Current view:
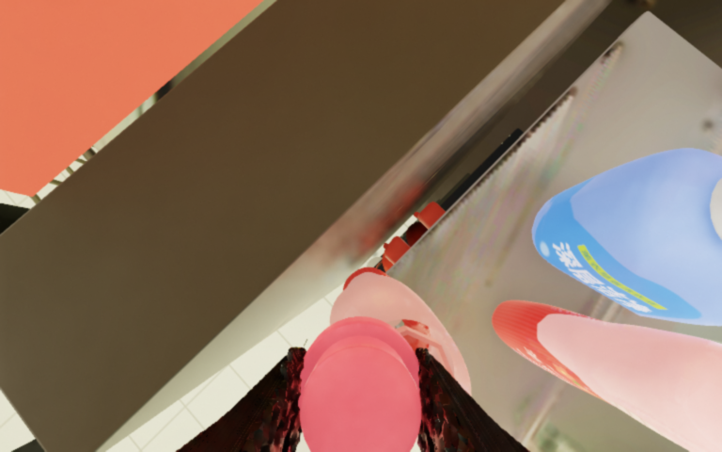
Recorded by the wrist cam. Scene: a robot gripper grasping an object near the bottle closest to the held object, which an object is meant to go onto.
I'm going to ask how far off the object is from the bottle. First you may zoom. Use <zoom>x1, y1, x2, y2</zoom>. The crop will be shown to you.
<zoom>230, 102, 580, 452</zoom>
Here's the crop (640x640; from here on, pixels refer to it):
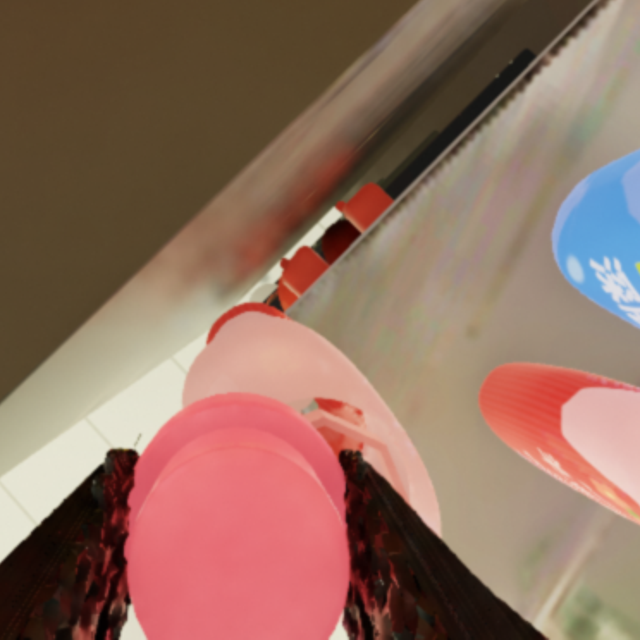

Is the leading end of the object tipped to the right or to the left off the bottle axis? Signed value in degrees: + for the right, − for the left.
-1

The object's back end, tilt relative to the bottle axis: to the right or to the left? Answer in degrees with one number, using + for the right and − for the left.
+1

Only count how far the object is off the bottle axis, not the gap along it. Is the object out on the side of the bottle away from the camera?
No

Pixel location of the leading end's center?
(237, 502)

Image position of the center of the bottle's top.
(324, 508)

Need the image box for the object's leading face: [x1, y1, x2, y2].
[131, 392, 344, 622]

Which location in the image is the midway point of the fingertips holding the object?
(238, 481)

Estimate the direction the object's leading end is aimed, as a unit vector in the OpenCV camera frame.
[-0.01, 0.20, 0.98]

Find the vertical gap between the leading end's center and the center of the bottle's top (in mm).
2.4 mm

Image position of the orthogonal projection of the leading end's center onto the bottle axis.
(326, 513)

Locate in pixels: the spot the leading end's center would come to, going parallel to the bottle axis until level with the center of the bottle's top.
(238, 498)
